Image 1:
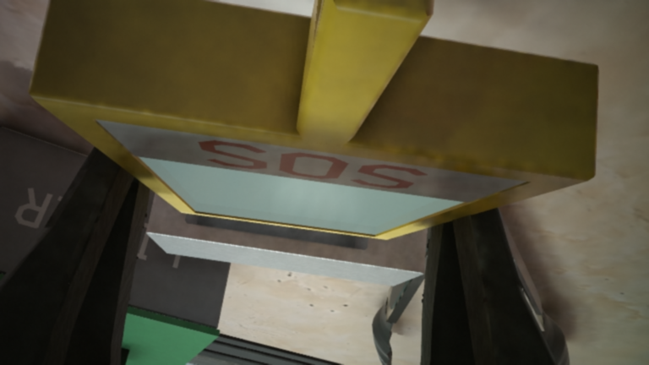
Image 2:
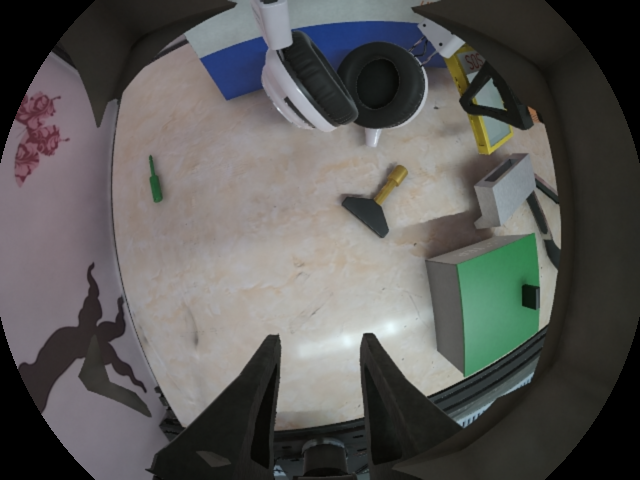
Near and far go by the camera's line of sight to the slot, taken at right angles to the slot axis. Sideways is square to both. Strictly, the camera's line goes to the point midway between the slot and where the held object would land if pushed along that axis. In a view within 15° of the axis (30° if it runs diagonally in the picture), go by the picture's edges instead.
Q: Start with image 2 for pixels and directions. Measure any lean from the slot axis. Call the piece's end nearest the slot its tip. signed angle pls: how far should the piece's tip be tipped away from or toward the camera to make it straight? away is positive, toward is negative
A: -4°
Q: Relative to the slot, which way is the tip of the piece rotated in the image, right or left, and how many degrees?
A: Left, 5 degrees
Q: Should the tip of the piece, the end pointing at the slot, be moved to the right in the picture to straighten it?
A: Yes
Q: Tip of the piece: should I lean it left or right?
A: Right.
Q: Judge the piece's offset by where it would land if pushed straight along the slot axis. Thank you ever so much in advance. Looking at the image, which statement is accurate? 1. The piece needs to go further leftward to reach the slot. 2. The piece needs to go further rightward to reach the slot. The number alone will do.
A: 1
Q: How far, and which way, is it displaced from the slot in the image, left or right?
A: 3 mm right
